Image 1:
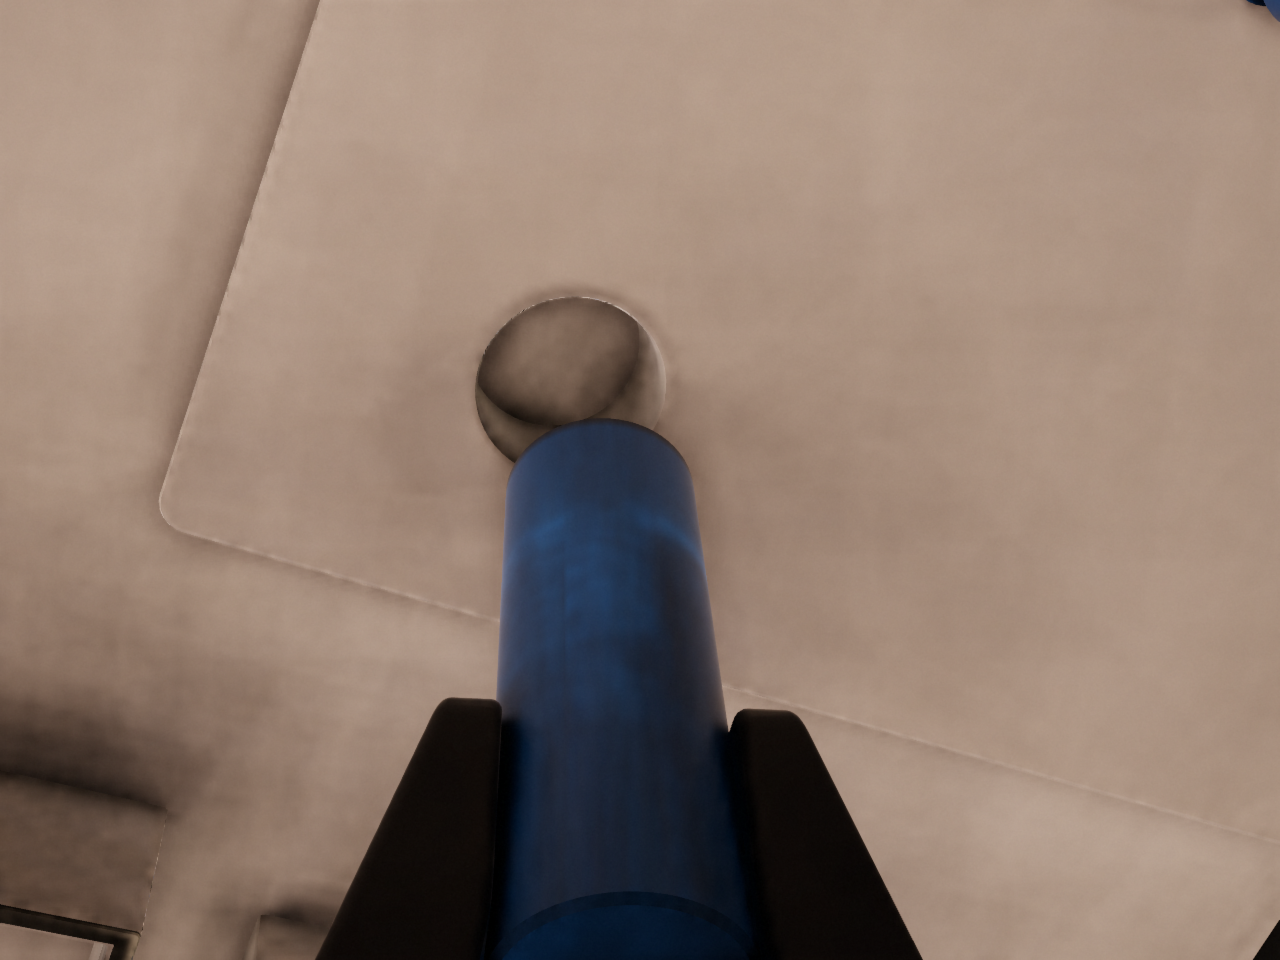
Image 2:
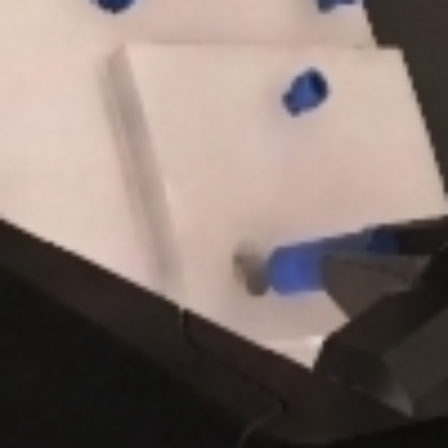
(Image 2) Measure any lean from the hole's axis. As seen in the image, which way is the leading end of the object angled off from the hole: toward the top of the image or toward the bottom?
top
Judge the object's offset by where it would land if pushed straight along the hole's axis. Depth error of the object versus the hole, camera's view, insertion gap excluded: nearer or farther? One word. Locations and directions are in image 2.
farther
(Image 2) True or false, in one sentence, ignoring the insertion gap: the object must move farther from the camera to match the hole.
False, it must not move farther from the camera.
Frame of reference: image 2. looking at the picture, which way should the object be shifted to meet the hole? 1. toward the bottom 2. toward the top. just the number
2
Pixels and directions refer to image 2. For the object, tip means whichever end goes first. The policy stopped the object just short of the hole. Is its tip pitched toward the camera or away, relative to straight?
Its tip is pitched away from the camera.
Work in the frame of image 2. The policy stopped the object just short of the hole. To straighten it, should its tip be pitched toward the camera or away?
Its tip should be pitched toward the camera.
